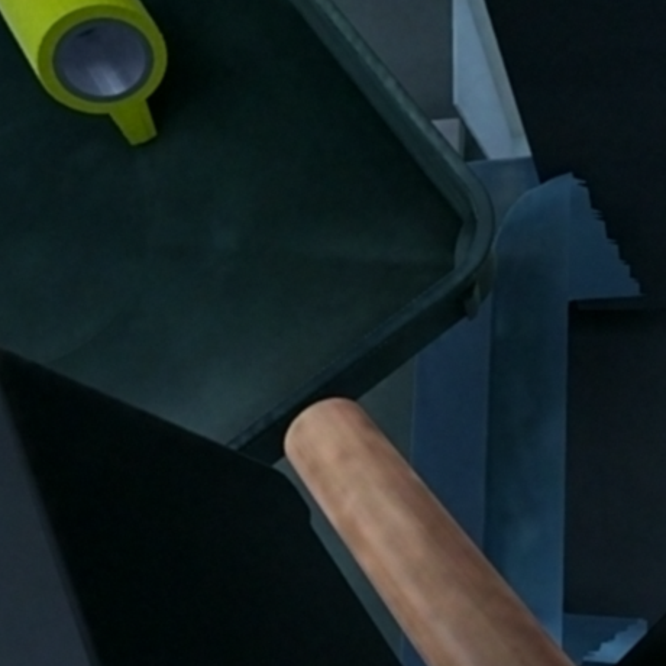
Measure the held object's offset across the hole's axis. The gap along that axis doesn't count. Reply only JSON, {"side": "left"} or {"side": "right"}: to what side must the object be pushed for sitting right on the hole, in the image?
{"side": "right"}

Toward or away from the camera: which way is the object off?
Away from the camera

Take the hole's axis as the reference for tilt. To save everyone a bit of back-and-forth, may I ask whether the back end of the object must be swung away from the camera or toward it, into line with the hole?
Away
